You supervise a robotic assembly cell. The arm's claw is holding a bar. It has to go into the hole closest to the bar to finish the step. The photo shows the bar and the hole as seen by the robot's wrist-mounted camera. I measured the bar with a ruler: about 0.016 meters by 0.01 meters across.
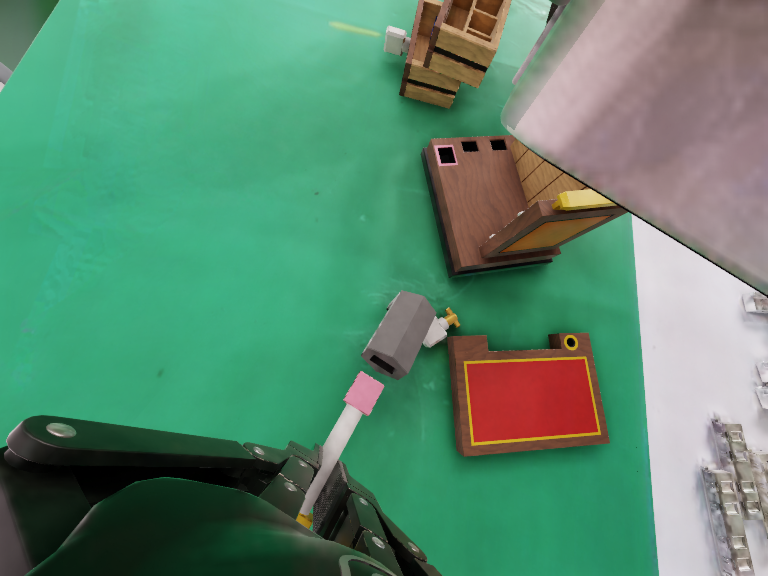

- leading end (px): (371, 378)
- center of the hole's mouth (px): (383, 364)
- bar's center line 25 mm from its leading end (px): (348, 420)
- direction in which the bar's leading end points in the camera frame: [0.48, -0.76, 0.43]
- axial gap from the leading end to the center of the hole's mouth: 11 mm
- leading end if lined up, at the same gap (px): (374, 381)
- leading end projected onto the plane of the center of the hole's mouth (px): (380, 362)
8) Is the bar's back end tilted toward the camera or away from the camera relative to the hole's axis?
away
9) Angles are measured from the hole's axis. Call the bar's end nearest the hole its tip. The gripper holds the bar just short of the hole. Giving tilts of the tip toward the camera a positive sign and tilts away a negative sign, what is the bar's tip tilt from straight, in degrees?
+10°
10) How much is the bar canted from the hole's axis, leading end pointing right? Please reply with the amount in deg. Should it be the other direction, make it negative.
0
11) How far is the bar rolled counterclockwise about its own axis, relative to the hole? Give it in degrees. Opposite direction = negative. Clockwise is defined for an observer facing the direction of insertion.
4
